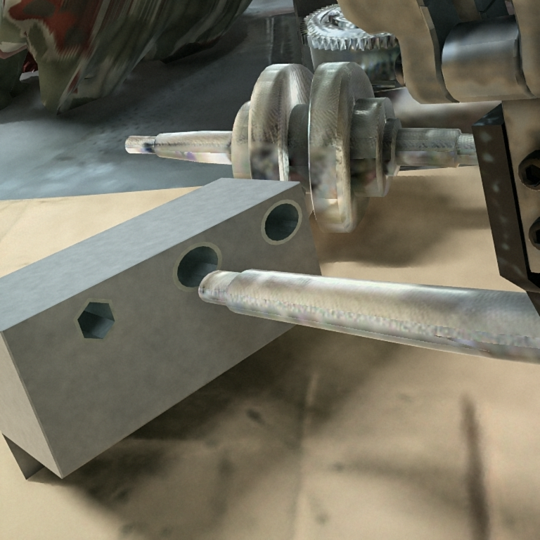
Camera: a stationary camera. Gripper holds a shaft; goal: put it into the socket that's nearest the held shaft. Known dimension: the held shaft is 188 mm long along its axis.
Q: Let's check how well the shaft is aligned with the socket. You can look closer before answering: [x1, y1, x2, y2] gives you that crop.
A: [100, 150, 420, 470]
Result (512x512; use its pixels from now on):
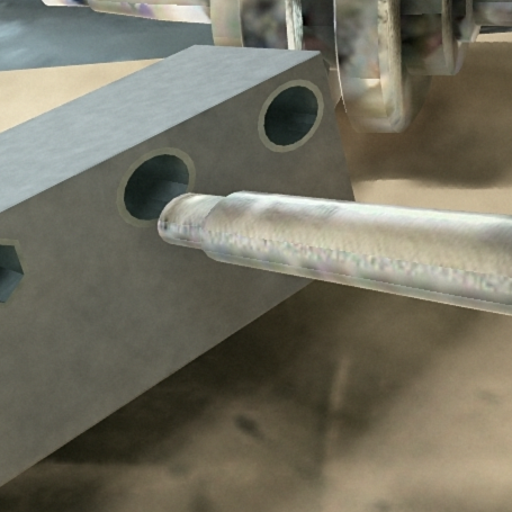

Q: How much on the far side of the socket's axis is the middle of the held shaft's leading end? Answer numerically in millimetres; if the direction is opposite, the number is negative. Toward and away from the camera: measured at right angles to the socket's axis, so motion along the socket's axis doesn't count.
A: -4.6

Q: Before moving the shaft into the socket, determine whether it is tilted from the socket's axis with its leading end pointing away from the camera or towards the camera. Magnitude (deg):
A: 2° away

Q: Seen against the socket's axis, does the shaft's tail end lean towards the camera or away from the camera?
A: Towards
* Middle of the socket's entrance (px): [157, 187]
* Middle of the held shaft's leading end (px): [182, 218]
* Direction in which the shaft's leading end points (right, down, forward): [-0.65, -0.06, 0.76]
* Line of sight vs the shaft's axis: 37°

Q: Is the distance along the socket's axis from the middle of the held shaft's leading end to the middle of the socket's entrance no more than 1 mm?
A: No
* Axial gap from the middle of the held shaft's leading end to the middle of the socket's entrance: 16.6 mm
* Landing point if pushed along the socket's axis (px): [133, 206]
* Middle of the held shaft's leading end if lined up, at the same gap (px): [206, 197]
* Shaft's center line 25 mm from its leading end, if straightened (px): [267, 238]
